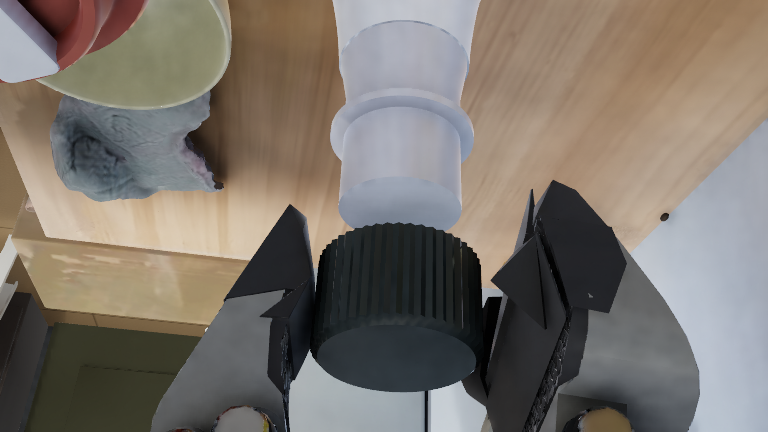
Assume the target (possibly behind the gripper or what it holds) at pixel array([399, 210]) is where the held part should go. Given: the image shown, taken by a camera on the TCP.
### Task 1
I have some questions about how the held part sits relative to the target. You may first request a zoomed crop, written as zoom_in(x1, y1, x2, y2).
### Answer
zoom_in(190, 60, 530, 400)
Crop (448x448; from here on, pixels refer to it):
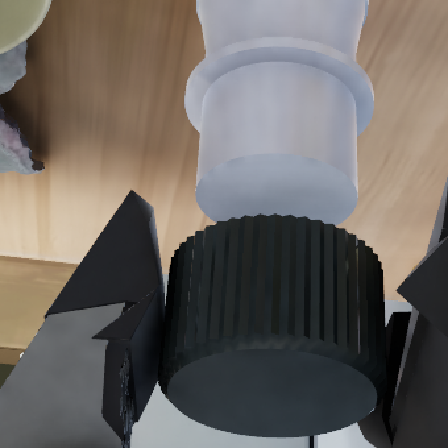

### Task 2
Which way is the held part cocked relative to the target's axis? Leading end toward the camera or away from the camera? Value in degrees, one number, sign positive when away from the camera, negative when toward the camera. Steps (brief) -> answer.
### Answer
If it were straight, the held part would be seen about 63° from end-on
It's seen about 59° from end-on
Its back end leans 63 - 59 = 4° toward the camera, so its leading end points away from the camera
Final answer: 4

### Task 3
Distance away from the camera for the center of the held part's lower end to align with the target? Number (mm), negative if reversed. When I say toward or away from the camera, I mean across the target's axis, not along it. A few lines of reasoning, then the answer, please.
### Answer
Leading end at (276, 274), target at (276, 198)
Gap along the axis ≈ 16.2 mm
Pushed straight on, it lands at (278, 181)
Its miss has a component of 17.1 px toward the camera
Scale that way ≈ 3.34 px/mm
Offset = 17.1 / 3.34 = 5.1 mm
Final answer: 5.1
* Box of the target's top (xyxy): [195, 153, 358, 238]
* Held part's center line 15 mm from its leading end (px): (272, 367)
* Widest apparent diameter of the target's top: 163 px
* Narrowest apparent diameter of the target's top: 85 px
